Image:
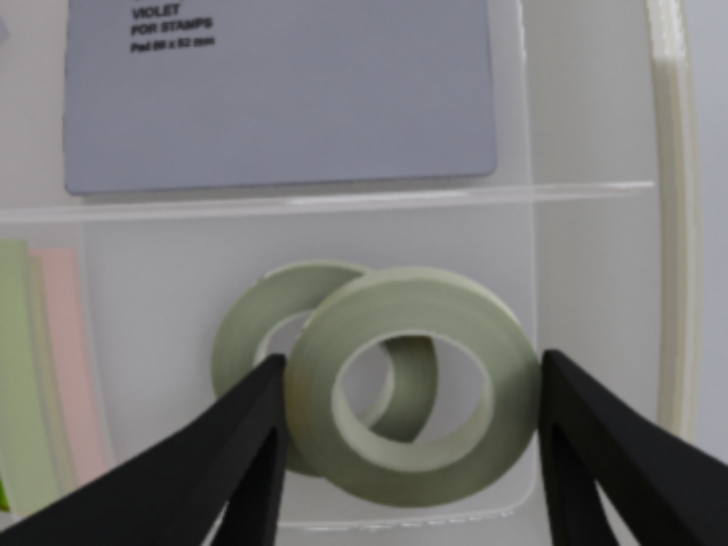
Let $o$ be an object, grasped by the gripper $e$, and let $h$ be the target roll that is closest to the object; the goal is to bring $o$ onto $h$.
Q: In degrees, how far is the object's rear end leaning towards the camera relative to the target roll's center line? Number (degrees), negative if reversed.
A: -5

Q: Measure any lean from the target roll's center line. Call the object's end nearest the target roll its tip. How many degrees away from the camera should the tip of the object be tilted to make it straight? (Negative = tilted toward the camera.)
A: 5°

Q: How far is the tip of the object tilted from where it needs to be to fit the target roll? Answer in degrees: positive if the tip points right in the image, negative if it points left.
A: +3°

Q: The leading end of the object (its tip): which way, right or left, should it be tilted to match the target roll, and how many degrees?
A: Left, 3°

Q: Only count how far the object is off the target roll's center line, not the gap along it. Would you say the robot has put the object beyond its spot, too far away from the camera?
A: No

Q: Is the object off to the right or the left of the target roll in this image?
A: The right

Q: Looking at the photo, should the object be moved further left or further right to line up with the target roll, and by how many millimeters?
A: Further left, 19.4 mm

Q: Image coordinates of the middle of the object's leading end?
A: (412, 383)

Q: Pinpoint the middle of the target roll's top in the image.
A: (322, 378)

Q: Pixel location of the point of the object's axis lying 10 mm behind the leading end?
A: (413, 404)

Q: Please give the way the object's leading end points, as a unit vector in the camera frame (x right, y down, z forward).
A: [-0.01, -0.07, 1.00]

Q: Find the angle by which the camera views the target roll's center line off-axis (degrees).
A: 19

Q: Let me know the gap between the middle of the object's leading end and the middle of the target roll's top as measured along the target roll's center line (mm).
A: 6.8

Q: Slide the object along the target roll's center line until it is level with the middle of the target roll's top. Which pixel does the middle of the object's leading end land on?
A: (410, 373)

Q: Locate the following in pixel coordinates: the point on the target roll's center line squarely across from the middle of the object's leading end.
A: (320, 388)
